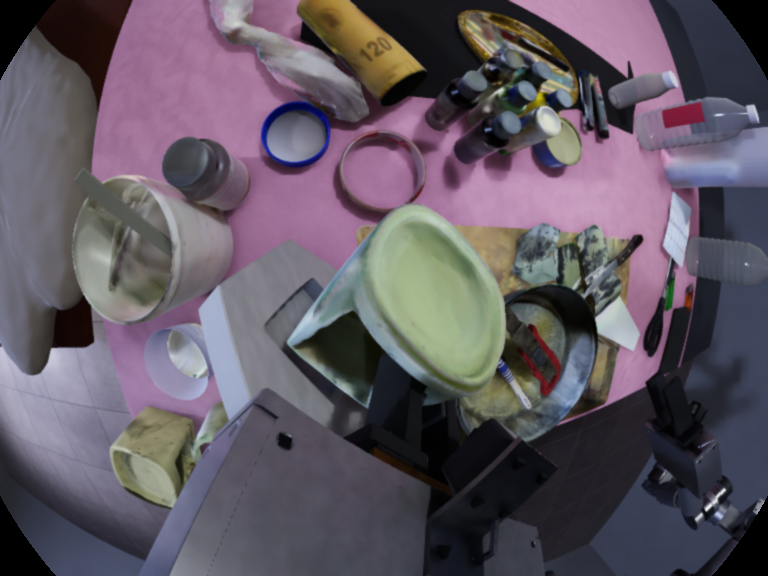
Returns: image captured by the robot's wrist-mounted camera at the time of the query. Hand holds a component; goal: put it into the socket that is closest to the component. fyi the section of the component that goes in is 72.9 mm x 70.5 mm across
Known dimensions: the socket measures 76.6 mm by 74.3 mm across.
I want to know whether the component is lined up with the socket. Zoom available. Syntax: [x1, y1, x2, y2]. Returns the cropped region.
[260, 220, 580, 540]
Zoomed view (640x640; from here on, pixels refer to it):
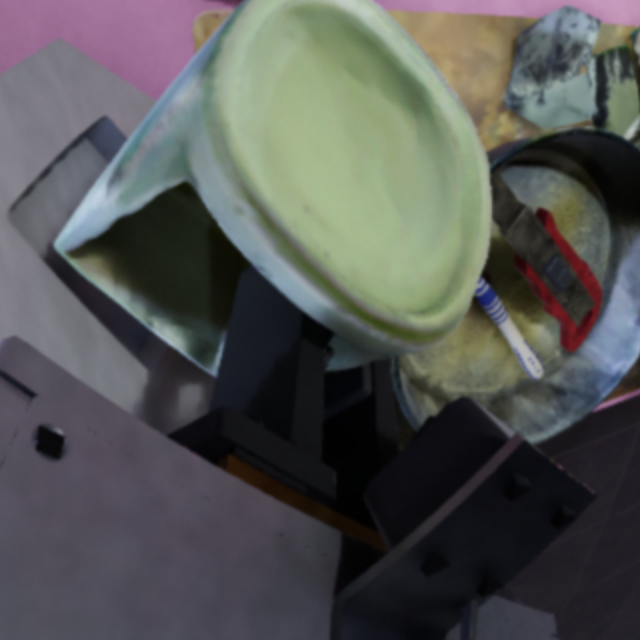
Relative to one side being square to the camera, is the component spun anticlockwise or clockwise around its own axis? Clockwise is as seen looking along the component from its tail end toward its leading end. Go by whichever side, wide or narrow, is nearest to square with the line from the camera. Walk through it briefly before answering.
Across its leading end, its midline runs from (105,168) to (258,300)
Square to the camera, that would run from (140,144) to (231,331)
So it's rolled about 27° anticlockwise
Answer: anticlockwise
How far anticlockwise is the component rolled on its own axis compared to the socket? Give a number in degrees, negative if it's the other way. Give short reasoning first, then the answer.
Across its leading end, its midline runs from (105,168) to (258,300)
Matched to the socket, that would run from (111,161) to (254,307)
So it's rolled about 5° anticlockwise
Answer: 5
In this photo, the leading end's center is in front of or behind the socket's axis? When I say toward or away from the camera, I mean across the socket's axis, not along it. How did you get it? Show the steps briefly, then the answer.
Leading end at (185,238), socket at (125,233)
Gap along the axis ≈ 30.5 mm
Pushed straight in, it lands at (126,266)
Its miss has a component of 14.5 px toward the viewer
Scale that way ≈ 1.9 px/mm
Offset = 14.5 / 1.9 = 7.6 mm
Answer: in front
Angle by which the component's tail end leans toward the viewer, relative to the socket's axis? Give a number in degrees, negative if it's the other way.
17
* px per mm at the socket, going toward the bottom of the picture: 2.7
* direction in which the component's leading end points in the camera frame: [-0.58, 0.37, 0.72]
